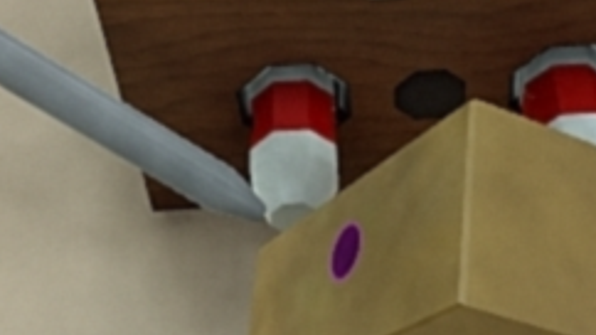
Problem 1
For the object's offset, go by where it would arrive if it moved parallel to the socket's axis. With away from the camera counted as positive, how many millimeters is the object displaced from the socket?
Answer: 7.2 mm
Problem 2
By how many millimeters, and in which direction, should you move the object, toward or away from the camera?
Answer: 7.2 mm toward the camera
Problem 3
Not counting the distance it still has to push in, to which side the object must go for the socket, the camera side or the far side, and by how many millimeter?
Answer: To the camera side, 7.2 mm.
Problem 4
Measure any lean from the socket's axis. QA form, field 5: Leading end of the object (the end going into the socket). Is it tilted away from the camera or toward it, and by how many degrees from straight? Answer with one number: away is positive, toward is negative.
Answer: -14°
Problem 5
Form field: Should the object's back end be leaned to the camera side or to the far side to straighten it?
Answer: The back end should be leaned 14° to the camera side.
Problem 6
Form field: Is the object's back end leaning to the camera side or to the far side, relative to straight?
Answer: The back end leans 14° to the far side.
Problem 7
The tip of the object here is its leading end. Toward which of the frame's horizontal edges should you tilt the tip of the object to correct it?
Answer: Toward the top edge
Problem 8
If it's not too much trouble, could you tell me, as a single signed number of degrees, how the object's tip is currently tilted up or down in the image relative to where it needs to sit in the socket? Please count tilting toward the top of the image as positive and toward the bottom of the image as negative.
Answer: -14°
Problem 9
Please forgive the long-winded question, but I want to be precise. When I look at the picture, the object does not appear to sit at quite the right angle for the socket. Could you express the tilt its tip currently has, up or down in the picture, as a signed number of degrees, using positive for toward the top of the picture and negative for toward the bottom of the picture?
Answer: -14°
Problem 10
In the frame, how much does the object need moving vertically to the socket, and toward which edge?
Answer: 1.4 mm, toward the bottom edge
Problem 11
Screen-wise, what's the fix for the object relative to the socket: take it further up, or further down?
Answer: Take it further down on the screen.
